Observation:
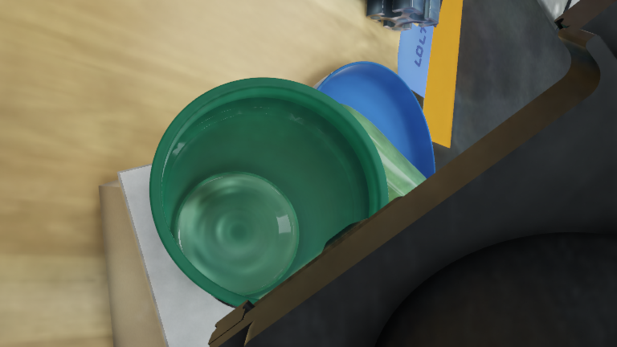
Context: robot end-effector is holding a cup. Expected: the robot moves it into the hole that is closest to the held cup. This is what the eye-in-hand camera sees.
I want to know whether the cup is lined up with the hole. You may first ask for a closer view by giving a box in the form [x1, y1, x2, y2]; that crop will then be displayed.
[50, 37, 360, 347]
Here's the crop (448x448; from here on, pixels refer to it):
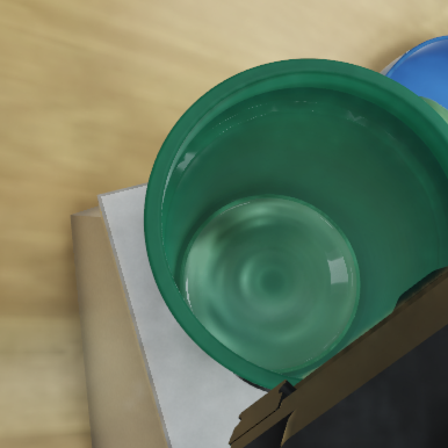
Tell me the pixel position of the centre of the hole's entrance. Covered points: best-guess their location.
(298, 294)
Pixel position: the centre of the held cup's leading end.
(272, 282)
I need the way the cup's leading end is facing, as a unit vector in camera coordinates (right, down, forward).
[-0.26, 0.27, 0.93]
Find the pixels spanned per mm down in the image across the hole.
3.2
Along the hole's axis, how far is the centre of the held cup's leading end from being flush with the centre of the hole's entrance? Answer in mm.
Unclear when looking along the axis: probably 0 to 23 mm. A look from the side would help.
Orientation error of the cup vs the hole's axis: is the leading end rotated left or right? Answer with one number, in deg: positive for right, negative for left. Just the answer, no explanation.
1
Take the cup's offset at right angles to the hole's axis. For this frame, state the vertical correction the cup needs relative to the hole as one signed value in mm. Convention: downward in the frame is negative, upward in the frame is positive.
-3.3 mm
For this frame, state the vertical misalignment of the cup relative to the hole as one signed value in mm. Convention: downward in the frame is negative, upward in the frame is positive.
+3.3 mm
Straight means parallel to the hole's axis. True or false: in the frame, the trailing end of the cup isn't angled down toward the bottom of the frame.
True
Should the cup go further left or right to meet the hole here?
right
